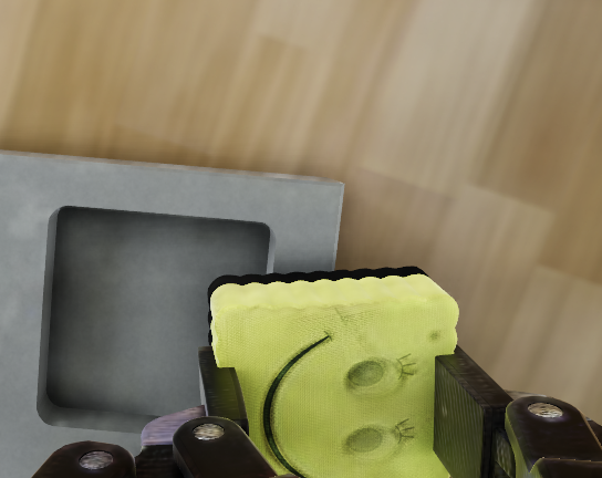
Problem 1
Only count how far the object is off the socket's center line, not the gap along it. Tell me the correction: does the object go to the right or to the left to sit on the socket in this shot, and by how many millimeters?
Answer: To the left, 36 millimeters
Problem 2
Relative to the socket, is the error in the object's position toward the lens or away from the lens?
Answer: Away from the lens
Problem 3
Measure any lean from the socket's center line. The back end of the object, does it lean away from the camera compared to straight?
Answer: Yes
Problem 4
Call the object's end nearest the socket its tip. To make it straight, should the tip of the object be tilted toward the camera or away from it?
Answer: The tip should be tilted 6° away from the camera.
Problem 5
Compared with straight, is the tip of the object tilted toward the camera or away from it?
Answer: The tip is tilted 6° toward the camera.
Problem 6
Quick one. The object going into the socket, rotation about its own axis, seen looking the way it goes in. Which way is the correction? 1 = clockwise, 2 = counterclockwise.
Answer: 1
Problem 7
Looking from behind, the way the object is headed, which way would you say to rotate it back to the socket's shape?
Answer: Clockwise.
